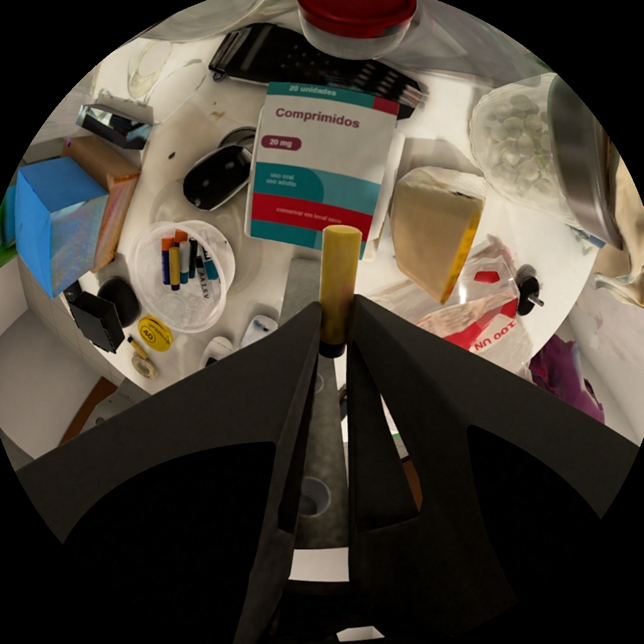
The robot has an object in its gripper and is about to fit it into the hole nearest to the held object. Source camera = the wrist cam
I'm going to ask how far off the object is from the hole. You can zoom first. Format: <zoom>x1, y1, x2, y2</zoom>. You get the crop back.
<zoom>250, 260, 430, 440</zoom>
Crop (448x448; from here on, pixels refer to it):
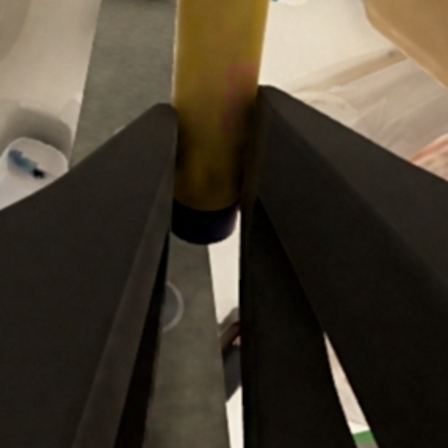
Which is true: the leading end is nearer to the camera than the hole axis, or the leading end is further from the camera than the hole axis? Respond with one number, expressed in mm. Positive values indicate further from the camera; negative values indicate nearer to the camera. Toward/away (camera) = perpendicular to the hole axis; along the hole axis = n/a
-0.4
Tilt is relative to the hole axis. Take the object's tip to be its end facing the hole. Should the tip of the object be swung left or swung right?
It should be swung left.
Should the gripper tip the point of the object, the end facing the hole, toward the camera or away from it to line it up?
Toward the camera
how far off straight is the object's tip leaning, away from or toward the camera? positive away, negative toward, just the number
+2°
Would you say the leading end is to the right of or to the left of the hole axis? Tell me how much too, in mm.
right, 6.2 mm
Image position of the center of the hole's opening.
(142, 302)
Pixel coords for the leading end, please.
(200, 229)
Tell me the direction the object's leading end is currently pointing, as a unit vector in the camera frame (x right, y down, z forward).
[-0.05, 0.80, 0.60]
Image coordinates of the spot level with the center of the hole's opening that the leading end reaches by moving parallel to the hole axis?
(180, 311)
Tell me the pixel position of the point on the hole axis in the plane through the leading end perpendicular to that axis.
(156, 218)
